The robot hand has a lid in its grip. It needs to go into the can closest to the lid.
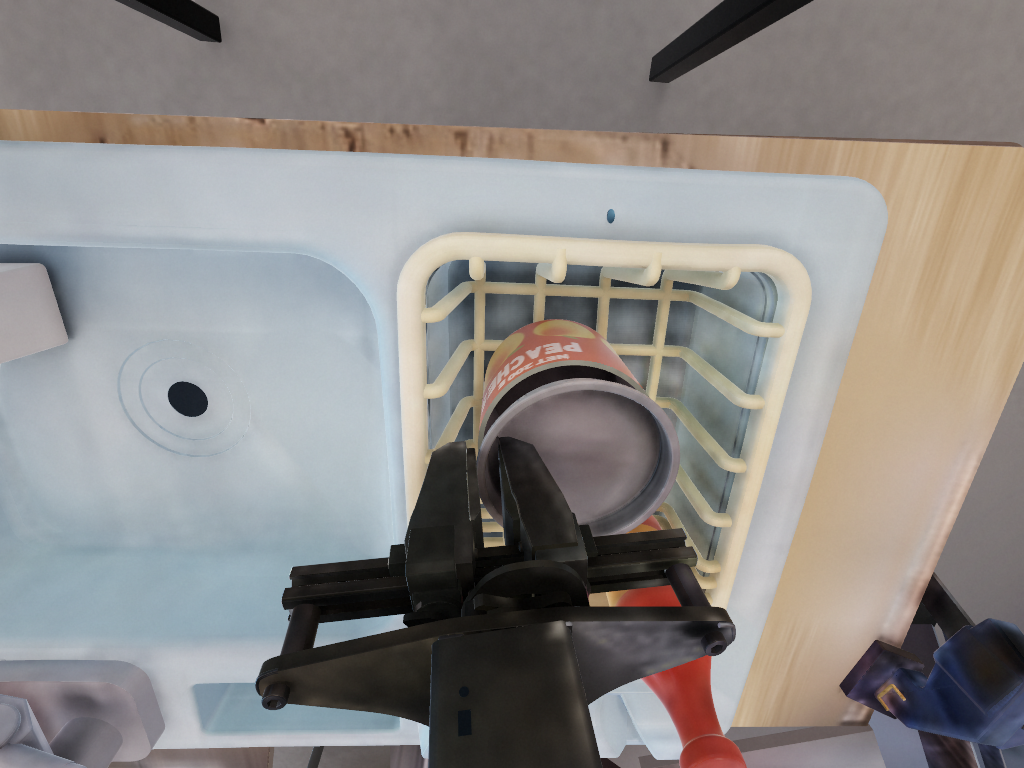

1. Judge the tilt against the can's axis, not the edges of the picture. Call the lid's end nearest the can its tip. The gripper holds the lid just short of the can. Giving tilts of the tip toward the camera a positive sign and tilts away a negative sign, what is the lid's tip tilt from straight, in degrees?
+6°

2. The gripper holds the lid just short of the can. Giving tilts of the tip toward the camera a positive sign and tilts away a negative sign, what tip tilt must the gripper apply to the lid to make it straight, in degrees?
-6°

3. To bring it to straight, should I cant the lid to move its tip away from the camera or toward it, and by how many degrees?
Tip away from the camera, 6°
